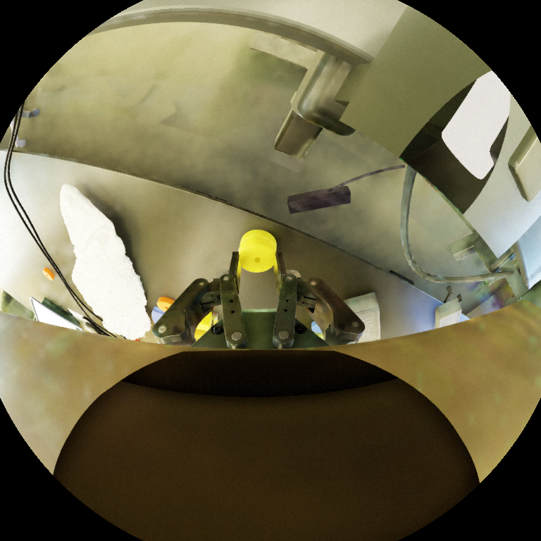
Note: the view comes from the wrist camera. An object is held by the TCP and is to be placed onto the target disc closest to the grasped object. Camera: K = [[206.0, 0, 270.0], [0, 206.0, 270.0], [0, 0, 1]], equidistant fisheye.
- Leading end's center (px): (256, 252)
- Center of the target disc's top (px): (257, 250)
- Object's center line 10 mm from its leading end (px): (257, 259)
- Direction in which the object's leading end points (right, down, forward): [-0.07, -0.74, 0.67]
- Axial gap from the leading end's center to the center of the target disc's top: 2 mm
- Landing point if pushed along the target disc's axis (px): (257, 250)
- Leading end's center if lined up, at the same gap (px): (257, 252)

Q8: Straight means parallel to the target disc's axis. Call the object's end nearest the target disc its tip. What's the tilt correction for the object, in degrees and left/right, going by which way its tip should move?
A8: 6.7° right

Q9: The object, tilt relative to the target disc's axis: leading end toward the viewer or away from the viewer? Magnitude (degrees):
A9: 1.8° away
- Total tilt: 6.9°
